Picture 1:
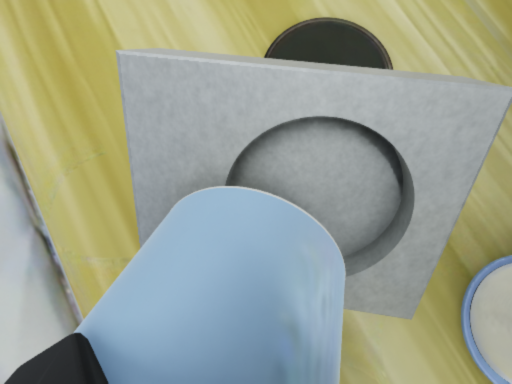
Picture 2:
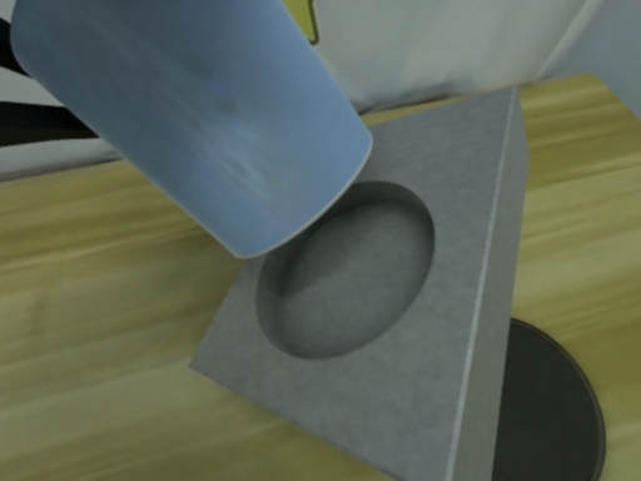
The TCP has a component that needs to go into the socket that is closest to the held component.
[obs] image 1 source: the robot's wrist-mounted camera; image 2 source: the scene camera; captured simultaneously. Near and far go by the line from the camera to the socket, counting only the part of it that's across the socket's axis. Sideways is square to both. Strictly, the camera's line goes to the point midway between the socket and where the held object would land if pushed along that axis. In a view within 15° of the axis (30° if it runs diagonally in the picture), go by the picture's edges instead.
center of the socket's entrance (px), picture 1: (314, 209)
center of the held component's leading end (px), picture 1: (249, 261)
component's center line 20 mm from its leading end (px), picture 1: (234, 300)
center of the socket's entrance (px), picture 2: (332, 257)
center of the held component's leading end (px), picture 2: (297, 191)
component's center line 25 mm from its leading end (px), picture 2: (260, 147)
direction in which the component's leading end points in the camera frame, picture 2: [0.61, 0.65, 0.45]
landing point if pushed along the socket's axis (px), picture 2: (316, 211)
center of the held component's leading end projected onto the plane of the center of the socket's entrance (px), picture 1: (254, 241)
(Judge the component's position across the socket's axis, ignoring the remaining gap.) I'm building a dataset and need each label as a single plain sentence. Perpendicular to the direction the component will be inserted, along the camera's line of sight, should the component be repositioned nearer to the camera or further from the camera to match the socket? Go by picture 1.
It should be repositioned nearer to the camera.
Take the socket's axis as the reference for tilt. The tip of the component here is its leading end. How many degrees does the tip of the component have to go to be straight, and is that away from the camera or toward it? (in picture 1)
9°, away from the camera
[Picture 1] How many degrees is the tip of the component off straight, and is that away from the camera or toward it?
9°, toward the camera
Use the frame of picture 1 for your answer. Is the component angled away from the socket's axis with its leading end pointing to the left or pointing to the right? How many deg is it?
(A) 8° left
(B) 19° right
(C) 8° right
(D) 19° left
C
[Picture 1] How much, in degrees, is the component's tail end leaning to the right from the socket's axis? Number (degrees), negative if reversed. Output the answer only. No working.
-8
